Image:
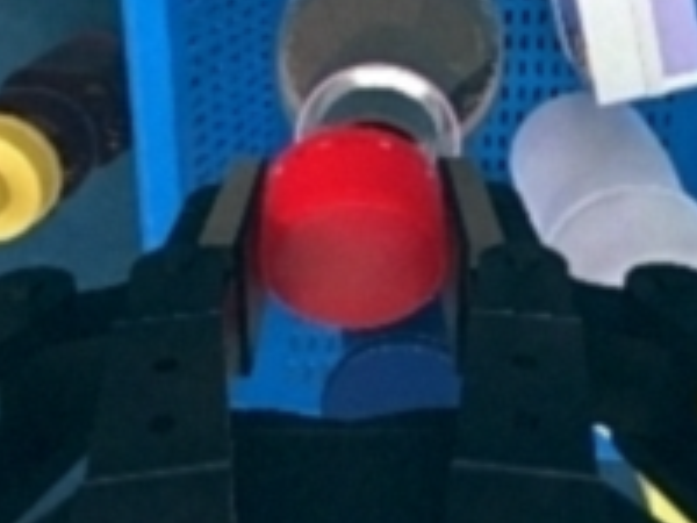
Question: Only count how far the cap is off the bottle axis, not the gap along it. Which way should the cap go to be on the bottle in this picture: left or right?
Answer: right
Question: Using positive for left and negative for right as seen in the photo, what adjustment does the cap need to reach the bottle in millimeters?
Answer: -3 mm
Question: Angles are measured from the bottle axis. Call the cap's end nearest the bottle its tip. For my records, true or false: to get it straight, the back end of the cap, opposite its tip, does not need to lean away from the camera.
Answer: True
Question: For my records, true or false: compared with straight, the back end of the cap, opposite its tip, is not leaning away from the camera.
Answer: False
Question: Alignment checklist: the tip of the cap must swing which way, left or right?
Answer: right
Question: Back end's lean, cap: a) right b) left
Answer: a
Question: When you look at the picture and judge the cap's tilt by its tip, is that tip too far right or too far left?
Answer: The tip is too far left.
